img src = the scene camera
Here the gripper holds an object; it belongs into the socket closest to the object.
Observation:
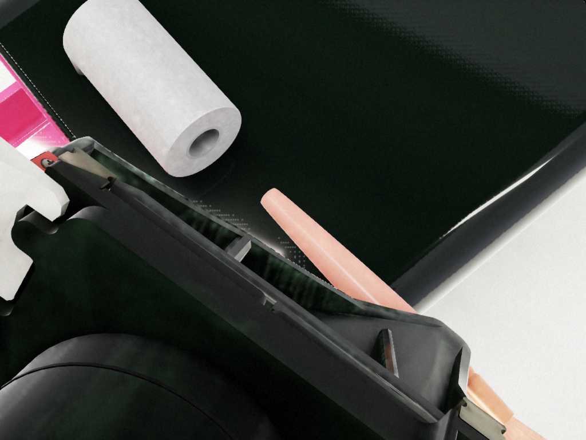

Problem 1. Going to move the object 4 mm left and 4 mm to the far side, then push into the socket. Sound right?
No. Tilt the object's back end 3° left and 4° to the near side, pivoting on its leading end. Then make that move, and slide it straight in.
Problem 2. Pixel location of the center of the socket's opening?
(204, 142)
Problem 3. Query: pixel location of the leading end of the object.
(266, 193)
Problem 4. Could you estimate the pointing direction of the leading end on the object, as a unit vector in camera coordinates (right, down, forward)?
[-0.68, -0.68, 0.28]
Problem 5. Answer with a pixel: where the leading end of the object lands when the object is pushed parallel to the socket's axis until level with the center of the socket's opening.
(210, 130)
